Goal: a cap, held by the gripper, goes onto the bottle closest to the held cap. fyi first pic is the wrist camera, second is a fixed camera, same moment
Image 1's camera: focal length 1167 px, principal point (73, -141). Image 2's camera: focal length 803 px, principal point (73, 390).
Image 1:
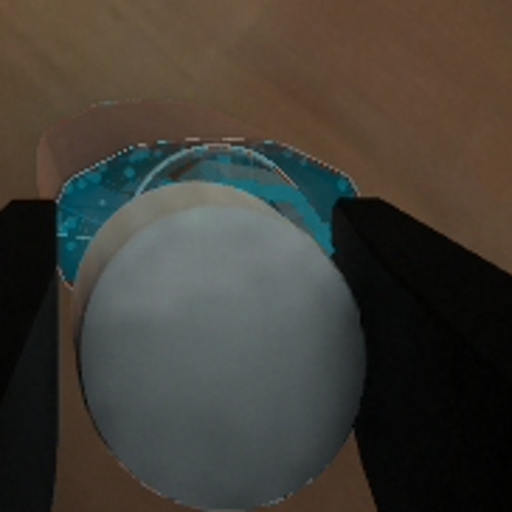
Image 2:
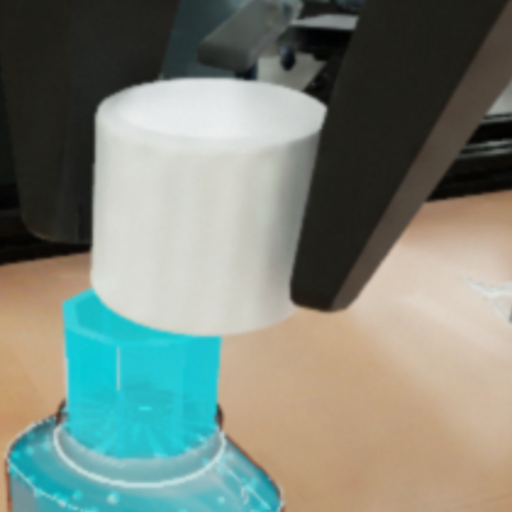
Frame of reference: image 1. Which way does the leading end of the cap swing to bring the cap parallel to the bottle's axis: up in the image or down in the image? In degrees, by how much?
up, 4.1°

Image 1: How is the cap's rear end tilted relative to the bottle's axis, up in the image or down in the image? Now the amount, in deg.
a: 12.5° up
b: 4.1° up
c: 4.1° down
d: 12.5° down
b

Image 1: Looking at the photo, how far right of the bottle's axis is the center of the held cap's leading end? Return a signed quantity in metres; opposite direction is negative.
-0.006

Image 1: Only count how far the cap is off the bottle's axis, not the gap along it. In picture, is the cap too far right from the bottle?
No

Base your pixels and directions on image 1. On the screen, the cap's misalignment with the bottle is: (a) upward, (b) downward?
(b) downward
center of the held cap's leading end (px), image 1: (198, 313)
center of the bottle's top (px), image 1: (249, 271)
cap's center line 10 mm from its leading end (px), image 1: (210, 334)
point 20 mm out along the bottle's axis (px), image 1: (301, 327)
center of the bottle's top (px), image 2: (140, 311)
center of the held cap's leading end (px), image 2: (198, 280)
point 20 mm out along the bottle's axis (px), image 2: (143, 124)
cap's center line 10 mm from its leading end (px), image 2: (205, 191)
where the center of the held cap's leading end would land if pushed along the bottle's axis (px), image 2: (196, 312)
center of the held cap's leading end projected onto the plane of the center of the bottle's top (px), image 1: (191, 303)
